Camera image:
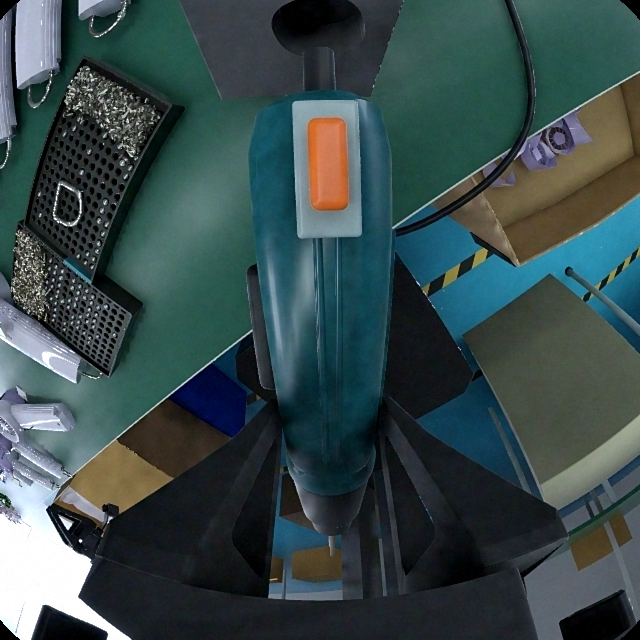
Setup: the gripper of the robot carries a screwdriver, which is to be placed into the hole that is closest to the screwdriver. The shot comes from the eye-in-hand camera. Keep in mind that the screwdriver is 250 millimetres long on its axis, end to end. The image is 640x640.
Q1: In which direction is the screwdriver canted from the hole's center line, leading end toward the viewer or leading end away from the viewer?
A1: toward

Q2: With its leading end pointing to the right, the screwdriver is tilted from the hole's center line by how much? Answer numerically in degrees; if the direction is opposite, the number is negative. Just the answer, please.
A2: -1

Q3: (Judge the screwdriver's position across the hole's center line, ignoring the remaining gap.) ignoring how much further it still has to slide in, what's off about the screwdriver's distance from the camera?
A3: it's too far

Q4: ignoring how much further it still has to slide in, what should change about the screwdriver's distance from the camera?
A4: make it closer
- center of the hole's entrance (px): (318, 28)
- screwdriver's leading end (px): (318, 52)
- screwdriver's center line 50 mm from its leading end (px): (324, 212)
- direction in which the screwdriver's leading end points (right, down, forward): [-0.03, -0.93, -0.38]
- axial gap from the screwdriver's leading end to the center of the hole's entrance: 10 mm
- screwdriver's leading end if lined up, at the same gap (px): (319, 48)
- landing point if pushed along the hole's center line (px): (317, 32)
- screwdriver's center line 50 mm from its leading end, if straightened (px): (320, 204)
